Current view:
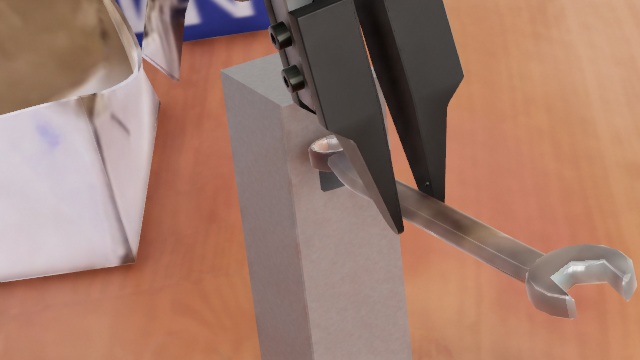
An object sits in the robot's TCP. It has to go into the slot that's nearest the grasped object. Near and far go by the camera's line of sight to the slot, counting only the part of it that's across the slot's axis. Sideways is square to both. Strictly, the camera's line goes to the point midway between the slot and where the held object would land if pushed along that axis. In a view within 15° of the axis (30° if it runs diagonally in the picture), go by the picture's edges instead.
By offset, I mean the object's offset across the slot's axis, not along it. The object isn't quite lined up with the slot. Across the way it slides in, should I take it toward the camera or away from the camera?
away

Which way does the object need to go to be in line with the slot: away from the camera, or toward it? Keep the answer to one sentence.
It needs to go away from the camera.

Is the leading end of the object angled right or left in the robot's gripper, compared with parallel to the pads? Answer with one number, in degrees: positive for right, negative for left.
-2.0

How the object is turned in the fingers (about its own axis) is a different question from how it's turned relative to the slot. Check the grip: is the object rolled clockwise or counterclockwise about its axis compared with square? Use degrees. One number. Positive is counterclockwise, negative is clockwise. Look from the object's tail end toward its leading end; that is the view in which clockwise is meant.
-6.5

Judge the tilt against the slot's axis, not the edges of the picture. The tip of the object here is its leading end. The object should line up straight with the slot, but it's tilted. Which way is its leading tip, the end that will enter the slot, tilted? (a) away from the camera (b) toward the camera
a

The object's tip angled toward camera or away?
away

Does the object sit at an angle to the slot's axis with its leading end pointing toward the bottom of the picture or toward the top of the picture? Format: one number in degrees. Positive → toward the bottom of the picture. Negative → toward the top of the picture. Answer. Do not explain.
0.9
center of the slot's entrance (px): (347,170)
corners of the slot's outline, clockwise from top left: (318,166), (373,147), (376,174), (321,193)
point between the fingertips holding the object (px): (413,229)
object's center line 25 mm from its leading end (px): (367,167)
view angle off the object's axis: 25.3 degrees
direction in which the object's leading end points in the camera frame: [-0.37, -0.22, 0.90]
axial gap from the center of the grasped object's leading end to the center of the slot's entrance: 2 mm
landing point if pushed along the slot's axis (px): (322,142)
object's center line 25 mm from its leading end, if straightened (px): (379,176)
